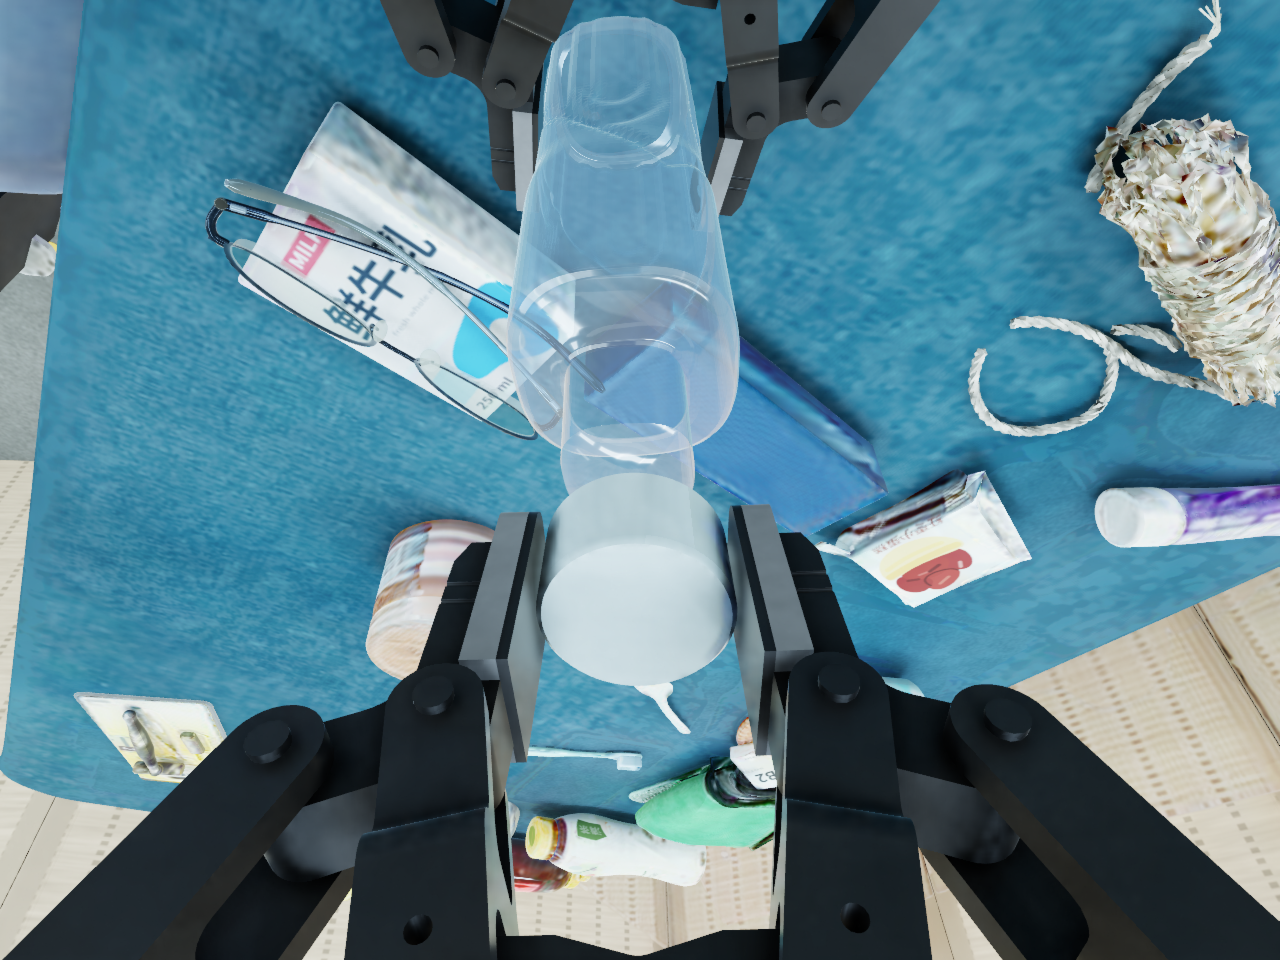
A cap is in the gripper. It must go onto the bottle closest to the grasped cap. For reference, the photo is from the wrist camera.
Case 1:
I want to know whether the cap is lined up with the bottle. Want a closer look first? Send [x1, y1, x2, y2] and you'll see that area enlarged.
[420, 370, 820, 770]
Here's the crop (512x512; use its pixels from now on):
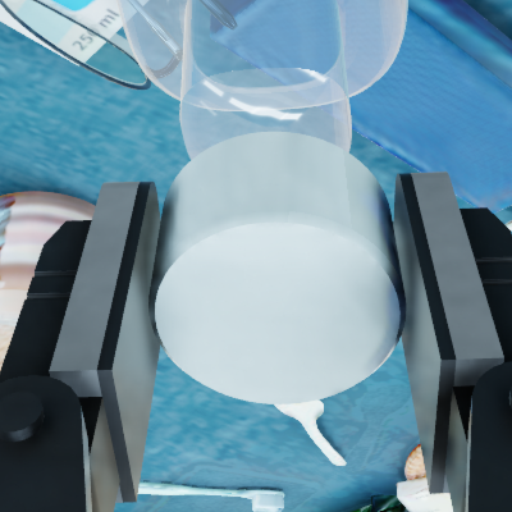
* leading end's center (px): x=277, y=229
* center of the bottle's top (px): x=267, y=132
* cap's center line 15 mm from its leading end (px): x=277, y=302
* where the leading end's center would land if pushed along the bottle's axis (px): x=274, y=164
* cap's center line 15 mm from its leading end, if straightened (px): x=280, y=319

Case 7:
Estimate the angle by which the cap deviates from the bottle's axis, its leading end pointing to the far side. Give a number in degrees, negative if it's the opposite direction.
14

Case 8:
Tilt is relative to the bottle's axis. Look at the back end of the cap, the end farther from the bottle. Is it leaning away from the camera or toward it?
Toward it

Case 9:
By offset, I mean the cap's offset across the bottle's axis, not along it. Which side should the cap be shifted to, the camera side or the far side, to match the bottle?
The camera side, 7.5 mm.

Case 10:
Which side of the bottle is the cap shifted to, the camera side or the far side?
The far side, 7.5 mm.
